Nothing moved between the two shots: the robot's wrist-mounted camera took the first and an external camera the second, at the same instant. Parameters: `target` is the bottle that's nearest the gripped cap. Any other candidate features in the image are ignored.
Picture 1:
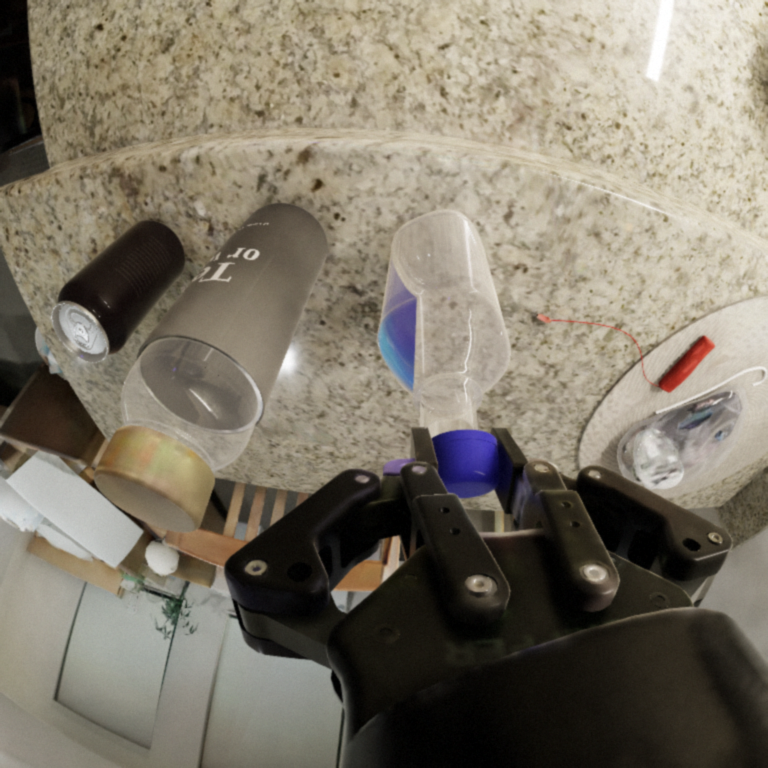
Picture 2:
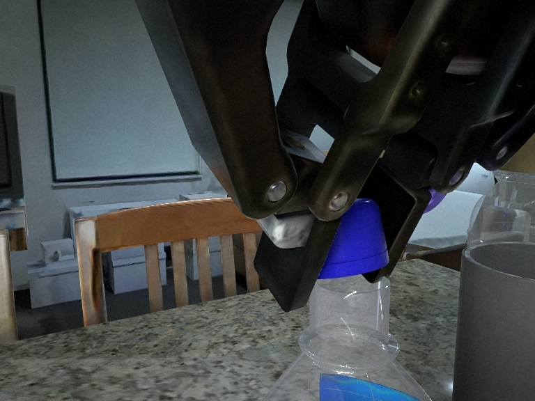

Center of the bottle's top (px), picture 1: x=448, y=435
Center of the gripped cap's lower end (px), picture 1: x=461, y=444
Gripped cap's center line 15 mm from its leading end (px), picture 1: x=463, y=478
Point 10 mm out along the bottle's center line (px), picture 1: x=449, y=454
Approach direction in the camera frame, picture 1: [0.08, -0.71, 0.70]
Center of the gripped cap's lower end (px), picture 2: x=339, y=267
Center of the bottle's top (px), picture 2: x=349, y=280
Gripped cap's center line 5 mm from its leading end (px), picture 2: x=337, y=251
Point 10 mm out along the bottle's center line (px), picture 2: x=350, y=249
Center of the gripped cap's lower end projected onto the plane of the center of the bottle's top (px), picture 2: x=339, y=284
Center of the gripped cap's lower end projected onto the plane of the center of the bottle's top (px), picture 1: x=460, y=434
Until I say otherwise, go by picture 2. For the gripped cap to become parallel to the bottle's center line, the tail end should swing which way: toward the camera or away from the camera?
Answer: Toward
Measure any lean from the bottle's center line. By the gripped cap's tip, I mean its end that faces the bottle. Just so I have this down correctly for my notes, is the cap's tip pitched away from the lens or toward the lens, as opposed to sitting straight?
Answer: Toward
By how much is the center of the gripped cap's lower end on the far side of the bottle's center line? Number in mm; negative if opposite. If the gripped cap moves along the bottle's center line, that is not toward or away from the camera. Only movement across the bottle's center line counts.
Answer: -4
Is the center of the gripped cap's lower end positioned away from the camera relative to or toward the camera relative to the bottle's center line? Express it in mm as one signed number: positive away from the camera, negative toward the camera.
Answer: -4
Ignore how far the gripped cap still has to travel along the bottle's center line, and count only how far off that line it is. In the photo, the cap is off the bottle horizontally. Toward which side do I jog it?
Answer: The right side
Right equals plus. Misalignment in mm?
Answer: -3 mm
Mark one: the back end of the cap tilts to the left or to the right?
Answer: left
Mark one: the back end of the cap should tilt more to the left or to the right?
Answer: right
